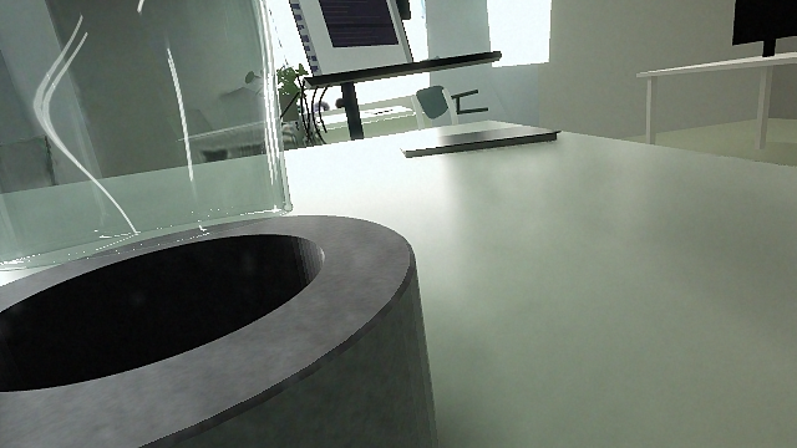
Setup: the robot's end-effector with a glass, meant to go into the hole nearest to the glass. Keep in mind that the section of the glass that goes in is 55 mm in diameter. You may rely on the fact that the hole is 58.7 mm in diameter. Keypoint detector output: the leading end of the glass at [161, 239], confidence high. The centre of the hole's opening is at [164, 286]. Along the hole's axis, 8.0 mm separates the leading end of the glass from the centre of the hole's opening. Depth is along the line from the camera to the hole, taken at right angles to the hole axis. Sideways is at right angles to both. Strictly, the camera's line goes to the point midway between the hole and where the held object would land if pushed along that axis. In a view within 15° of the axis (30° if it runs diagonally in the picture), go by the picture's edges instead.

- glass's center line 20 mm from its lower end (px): [136, 134]
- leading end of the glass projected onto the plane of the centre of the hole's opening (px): [173, 279]
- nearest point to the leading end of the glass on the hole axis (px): [151, 245]

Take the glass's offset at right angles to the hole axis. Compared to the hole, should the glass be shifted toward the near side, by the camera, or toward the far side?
Toward the near side, 3 mm.

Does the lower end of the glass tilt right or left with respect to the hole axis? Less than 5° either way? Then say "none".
none

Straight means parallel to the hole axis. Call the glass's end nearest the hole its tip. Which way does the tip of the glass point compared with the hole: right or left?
Left

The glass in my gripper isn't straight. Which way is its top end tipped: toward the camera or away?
Away from the camera.

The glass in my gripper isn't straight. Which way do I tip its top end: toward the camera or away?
Toward the camera.
